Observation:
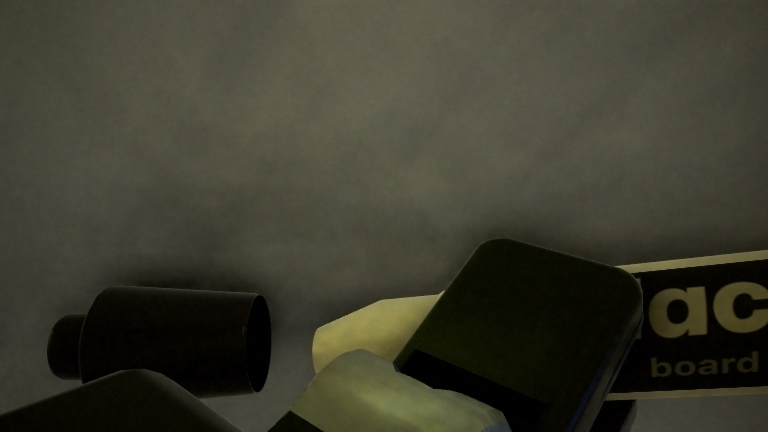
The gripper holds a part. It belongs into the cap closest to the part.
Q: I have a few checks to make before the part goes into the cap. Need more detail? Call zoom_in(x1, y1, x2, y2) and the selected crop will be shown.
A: zoom_in(170, 192, 410, 432)
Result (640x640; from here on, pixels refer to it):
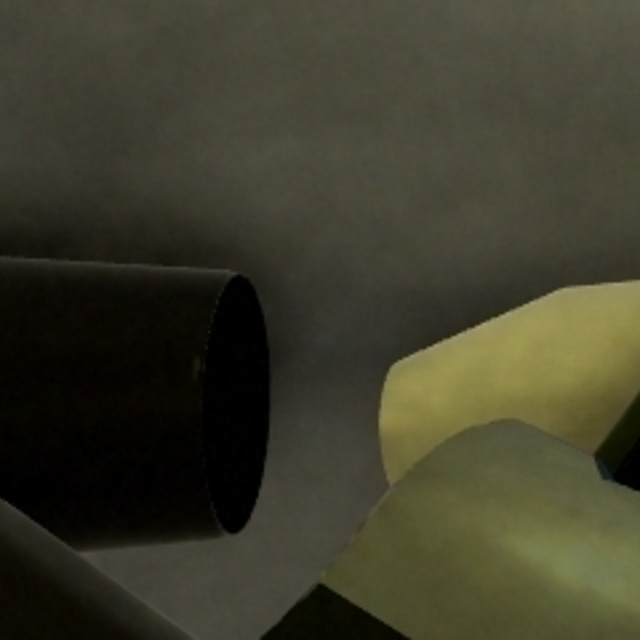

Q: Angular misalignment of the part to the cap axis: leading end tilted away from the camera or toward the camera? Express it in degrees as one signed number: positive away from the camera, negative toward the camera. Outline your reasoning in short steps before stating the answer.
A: If it were straight, the part would be seen about 81° from end-on
It's seen about 70° from end-on
Its tail end leans 81 - 70 = 11° toward the camera, so its leading end points away from the camera
=> 11

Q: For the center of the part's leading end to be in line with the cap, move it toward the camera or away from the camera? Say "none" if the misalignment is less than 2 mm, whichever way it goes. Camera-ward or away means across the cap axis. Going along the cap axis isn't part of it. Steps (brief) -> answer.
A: Leading end at (405, 432), cap at (232, 402)
Gap along the axis ≈ 9.9 mm
Pushed straight in, it lands at (231, 435)
Its miss has a component of 0.3 px toward the camera
Scale that way ≈ 4.79 px/mm
Offset = 0.3 / 4.79 = 0.1 mm
=> none

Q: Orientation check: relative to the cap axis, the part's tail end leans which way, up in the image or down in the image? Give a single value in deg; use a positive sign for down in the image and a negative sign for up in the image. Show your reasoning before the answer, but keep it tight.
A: Leading end at (405, 432)
10 mm back along its center line: (576, 419)
If it were straight, that would be at (582, 428)
The difference has a component of 10.0 px up in the image
At about 18.48 px/mm, that's 10.0 / 18.48 = 0.5 mm
Its tail end leans asin(0.5 / 10) = 3° that way, so its leading end points down in the image
=> -3

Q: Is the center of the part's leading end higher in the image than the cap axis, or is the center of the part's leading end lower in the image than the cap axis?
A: lower

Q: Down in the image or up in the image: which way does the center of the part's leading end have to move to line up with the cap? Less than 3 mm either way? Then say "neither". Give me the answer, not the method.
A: neither
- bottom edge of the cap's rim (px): (229, 534)
